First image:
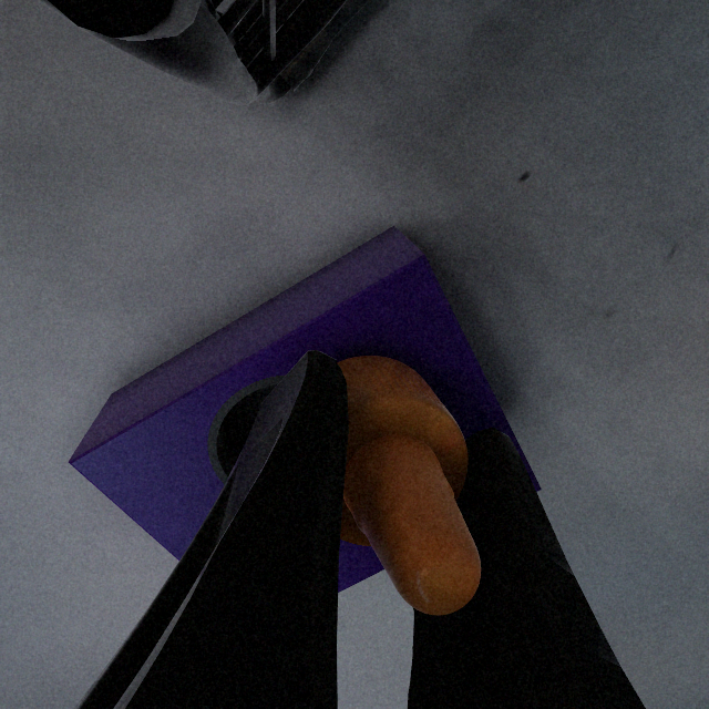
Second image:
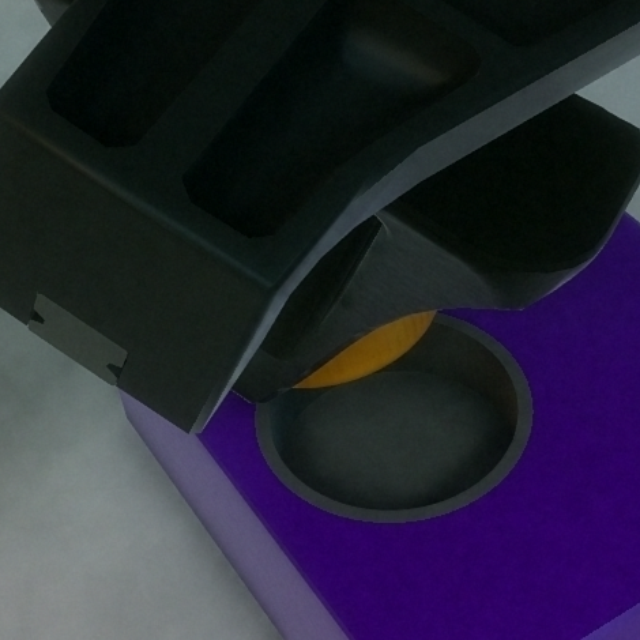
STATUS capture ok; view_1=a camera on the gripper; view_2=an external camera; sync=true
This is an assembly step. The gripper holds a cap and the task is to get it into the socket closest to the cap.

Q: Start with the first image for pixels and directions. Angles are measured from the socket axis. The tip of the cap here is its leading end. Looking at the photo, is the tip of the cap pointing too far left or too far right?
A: It's pointing too far left.
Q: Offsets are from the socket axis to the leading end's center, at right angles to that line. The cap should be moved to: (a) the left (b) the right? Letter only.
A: a
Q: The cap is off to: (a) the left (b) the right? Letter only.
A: b
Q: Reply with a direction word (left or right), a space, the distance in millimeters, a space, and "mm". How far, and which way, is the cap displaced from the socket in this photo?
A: right 15.8 mm
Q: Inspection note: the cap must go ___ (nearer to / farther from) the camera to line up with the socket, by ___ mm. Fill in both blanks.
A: Farther from, 5.8 mm
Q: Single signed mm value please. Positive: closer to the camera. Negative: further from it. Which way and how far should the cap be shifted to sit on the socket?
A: -5.8
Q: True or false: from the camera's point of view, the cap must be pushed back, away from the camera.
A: True
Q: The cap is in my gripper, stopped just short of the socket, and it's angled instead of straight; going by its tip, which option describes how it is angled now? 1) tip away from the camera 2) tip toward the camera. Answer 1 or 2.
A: 1
